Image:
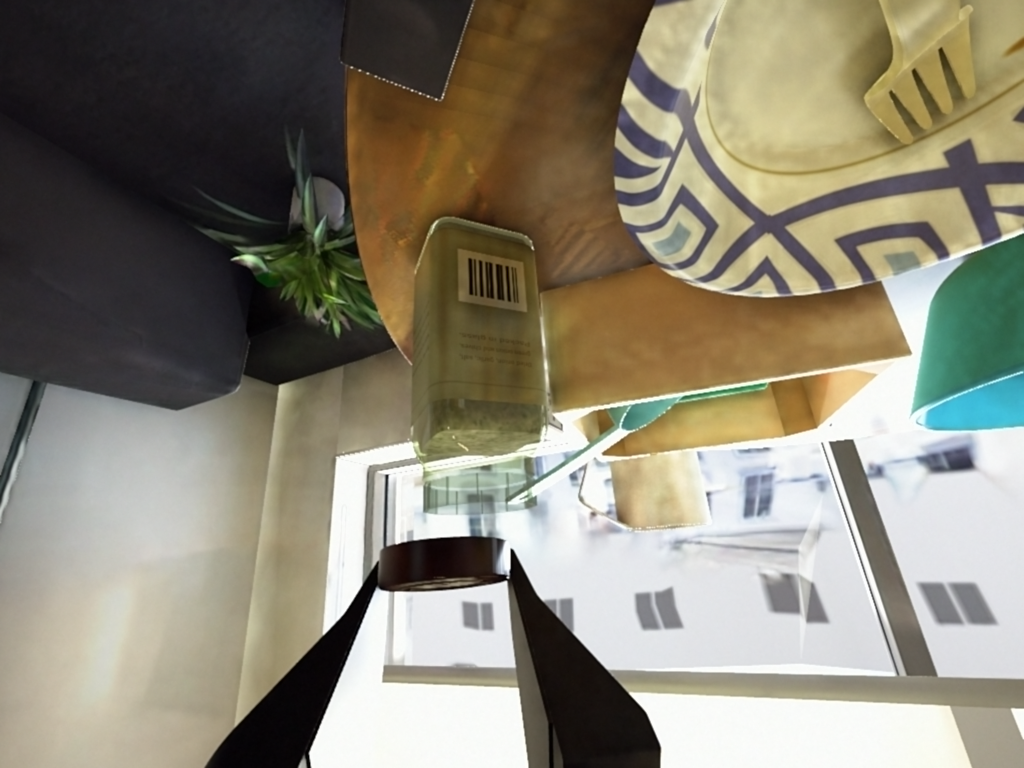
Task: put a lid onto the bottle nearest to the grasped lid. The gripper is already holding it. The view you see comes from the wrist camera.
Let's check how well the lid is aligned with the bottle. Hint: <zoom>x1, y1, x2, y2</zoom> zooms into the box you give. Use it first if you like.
<zoom>310, 380, 600, 670</zoom>
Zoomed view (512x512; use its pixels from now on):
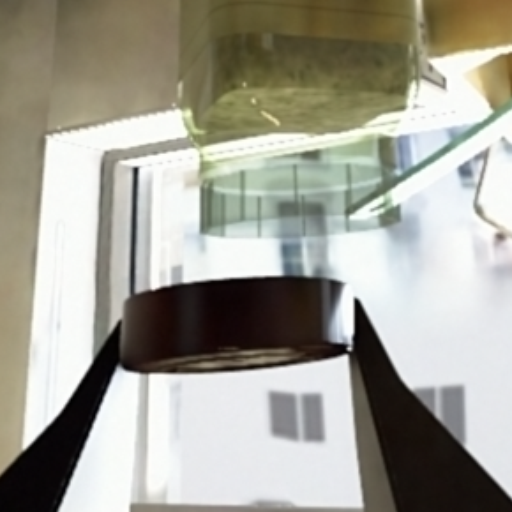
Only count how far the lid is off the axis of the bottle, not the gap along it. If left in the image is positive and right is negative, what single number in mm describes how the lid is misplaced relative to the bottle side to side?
+12 mm
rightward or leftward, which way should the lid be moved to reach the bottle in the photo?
rightward
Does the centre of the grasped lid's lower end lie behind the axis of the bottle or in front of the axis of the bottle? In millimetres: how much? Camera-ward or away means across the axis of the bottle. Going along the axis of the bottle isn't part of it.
Hard to tell from this view: somewhere between 2 mm behind and 15 mm behind. A closer look or another angle would help.
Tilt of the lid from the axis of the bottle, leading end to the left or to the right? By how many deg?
Left, 1°
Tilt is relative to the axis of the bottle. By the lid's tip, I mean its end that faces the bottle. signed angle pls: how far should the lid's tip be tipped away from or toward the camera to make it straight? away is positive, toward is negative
-7°
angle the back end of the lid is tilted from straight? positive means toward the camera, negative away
+7°
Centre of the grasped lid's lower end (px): [239, 296]
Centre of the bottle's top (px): [300, 227]
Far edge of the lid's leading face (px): [243, 312]
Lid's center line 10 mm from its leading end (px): [240, 351]
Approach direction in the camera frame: [-0.06, -0.93, 0.36]
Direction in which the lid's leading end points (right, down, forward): [-0.08, -0.88, 0.47]
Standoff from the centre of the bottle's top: 12 mm
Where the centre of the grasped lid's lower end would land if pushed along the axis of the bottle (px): [239, 236]
